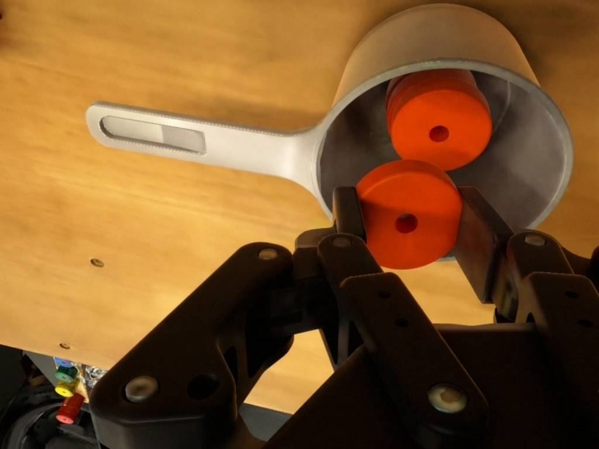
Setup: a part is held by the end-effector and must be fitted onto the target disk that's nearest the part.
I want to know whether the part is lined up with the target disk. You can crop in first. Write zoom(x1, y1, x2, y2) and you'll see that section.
zoom(240, 50, 530, 340)
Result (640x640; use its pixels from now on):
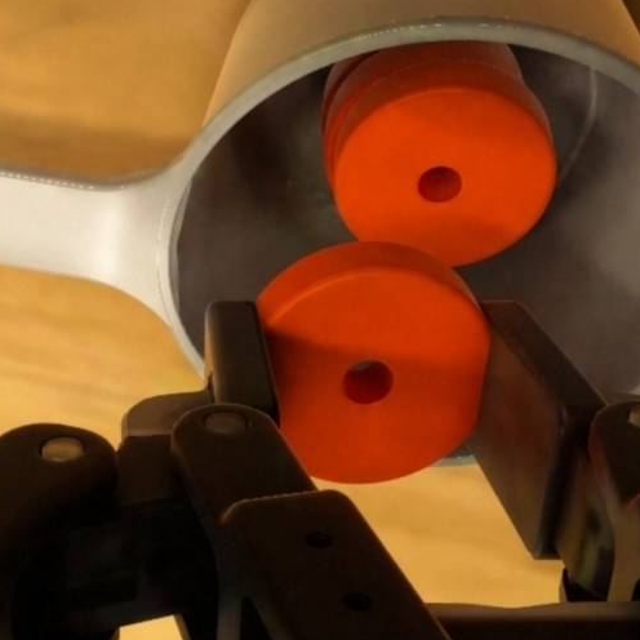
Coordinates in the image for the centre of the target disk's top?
(442, 184)
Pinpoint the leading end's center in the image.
(358, 350)
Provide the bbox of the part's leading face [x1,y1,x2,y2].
[237, 239, 481, 449]
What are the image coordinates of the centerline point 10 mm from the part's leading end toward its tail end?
(370, 384)
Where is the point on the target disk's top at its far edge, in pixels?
(441, 270)
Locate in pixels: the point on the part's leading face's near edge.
(348, 240)
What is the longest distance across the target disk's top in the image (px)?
225
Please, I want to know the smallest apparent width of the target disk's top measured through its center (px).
179
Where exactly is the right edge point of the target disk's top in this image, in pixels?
(557, 178)
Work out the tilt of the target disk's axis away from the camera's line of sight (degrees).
34
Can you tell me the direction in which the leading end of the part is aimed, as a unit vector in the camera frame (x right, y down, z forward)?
[0.00, -0.52, 0.85]
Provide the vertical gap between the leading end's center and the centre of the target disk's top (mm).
38
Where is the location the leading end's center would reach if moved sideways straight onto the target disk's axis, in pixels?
(451, 331)
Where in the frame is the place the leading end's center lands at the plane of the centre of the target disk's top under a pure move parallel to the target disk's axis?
(362, 204)
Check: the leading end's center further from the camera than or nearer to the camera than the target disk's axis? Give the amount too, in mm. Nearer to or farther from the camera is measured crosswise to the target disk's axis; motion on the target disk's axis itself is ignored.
3 mm further
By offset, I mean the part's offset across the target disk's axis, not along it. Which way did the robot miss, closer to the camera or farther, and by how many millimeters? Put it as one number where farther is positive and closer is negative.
+3 mm
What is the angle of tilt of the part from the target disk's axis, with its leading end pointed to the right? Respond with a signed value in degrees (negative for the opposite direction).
-11
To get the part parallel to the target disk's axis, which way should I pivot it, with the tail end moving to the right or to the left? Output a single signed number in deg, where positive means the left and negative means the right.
11
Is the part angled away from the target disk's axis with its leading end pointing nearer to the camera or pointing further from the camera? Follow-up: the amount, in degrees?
12 degrees further
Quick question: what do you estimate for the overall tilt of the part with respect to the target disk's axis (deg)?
16
